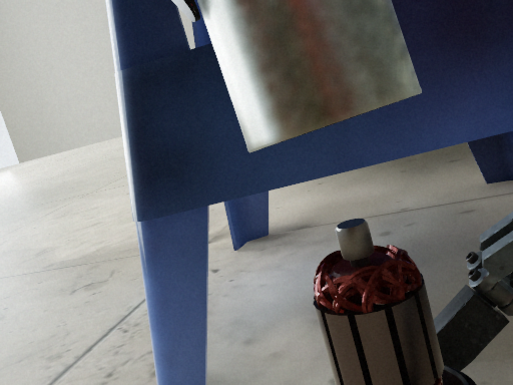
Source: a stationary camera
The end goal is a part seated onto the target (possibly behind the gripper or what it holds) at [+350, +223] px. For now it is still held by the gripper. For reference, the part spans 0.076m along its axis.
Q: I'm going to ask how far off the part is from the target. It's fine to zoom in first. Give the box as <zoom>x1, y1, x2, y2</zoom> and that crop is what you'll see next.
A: <zoom>130, 0, 450, 320</zoom>
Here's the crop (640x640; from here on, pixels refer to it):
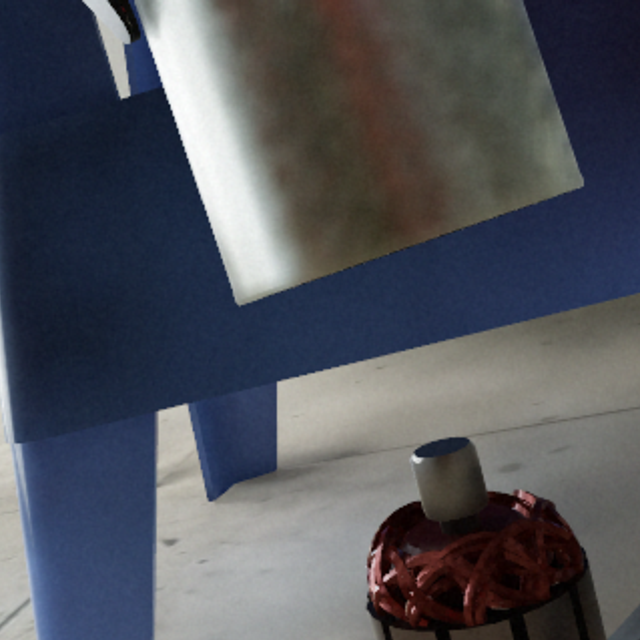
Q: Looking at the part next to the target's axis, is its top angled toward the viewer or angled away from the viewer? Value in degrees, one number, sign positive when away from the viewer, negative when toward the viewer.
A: 7
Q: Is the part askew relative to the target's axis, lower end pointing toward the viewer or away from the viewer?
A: toward
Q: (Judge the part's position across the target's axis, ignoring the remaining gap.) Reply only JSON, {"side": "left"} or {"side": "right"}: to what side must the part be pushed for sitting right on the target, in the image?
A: {"side": "left"}
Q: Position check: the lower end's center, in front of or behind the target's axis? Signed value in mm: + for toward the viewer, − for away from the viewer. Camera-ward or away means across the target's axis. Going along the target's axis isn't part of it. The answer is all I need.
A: 4.3
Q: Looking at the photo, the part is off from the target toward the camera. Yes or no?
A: Yes
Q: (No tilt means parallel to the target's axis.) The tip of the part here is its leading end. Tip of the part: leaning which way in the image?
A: Right
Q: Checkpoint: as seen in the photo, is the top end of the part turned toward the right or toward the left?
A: left
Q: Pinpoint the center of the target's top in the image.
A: [441, 447]
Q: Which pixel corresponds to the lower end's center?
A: [407, 247]
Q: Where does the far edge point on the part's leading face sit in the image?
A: [407, 248]
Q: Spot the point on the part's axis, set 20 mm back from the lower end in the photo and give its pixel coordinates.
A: [368, 131]
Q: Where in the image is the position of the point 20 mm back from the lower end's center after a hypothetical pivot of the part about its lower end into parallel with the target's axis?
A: [377, 127]
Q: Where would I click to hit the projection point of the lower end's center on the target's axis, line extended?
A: [390, 248]
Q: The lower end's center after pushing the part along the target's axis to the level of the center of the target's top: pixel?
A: [458, 450]
